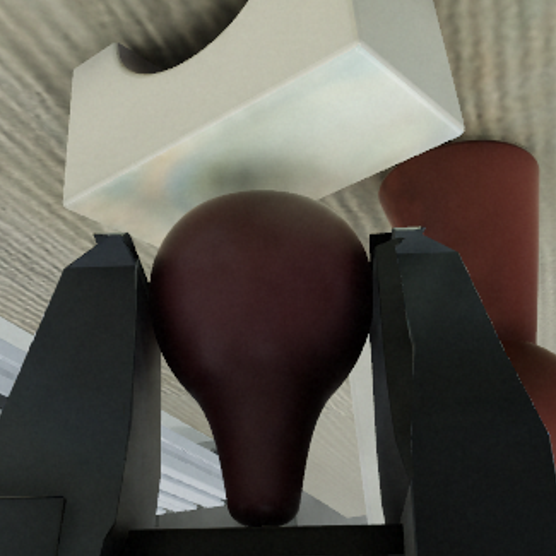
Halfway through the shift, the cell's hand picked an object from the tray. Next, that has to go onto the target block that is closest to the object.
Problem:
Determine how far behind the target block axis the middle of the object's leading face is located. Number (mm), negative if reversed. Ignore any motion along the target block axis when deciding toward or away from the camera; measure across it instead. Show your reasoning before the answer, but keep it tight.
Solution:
Leading end at (261, 243), target block at (256, 173)
Gap along the axis ≈ 10.7 mm
Pushed straight on, it lands at (256, 183)
Its miss has a component of 10.0 px away from the viewer
Scale that way ≈ 3.2 px/mm
Offset = 10.0 / 3.2 = 3.1 mm
=> 3.1
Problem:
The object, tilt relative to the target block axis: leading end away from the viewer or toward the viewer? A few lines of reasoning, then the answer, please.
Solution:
If it were straight, the object would be seen about 64° from end-on
It's seen about 57° from end-on
Its rear end leans 64 - 57 = 7° toward the viewer, so its leading end points away from the viewer
=> away
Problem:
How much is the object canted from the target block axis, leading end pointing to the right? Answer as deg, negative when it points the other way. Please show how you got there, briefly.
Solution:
Leading end at (261, 243)
30 mm back along its center line: (263, 437)
If it were straight, that would be at (275, 445)
The difference has a component of 12.1 px to the left
At about 7.56 px/mm, that's 12.1 / 7.56 = 1.6 mm
Its rear end leans asin(1.6 / 30) = 3° that way, so its leading end points to the right
=> 3
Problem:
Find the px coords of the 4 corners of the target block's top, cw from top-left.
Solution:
(58, 209), (360, 43), (469, 135), (185, 262)
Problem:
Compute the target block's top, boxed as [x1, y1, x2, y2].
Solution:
[58, 43, 469, 262]
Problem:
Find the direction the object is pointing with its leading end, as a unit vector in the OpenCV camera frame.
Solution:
[-0.01, -0.75, 0.66]
